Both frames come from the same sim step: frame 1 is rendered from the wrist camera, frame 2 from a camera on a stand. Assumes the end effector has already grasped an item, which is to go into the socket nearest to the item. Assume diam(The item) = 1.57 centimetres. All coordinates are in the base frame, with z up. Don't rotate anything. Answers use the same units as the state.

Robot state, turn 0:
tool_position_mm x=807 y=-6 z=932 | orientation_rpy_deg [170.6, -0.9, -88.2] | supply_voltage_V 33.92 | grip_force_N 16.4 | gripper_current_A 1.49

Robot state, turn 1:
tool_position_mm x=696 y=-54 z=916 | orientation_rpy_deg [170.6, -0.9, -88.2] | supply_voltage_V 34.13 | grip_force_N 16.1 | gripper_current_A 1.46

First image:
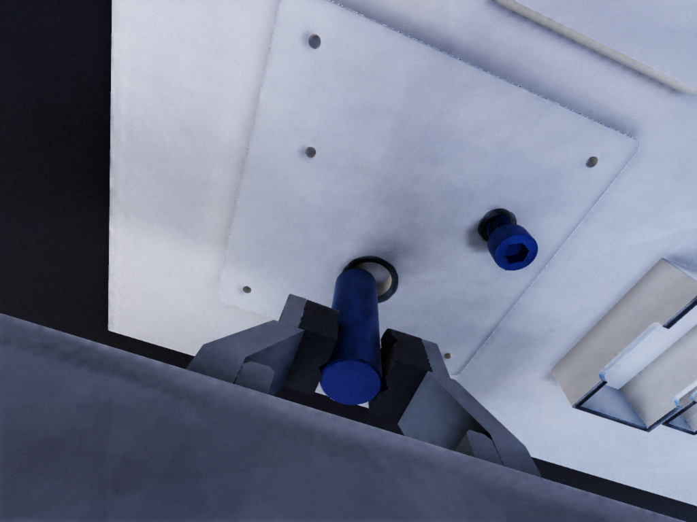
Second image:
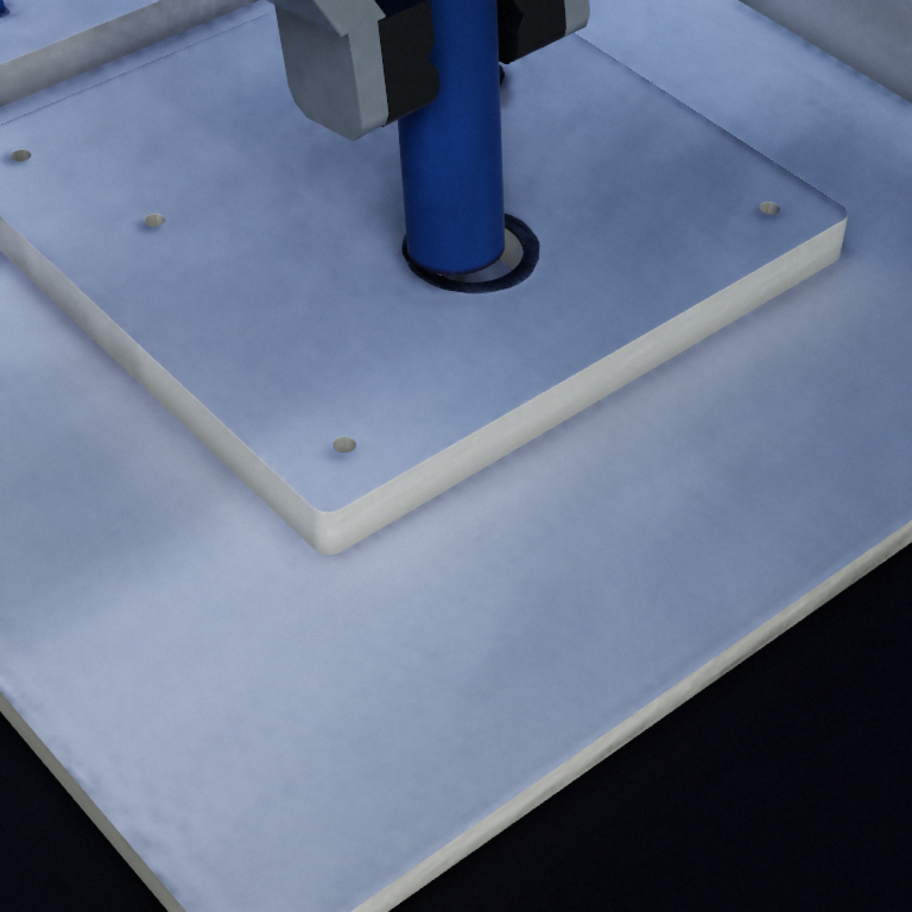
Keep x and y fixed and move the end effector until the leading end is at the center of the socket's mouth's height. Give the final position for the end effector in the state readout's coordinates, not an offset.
x=696 y=-54 z=912

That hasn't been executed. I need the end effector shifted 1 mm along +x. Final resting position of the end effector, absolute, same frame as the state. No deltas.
x=697 y=-54 z=916

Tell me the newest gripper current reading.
1.46 A
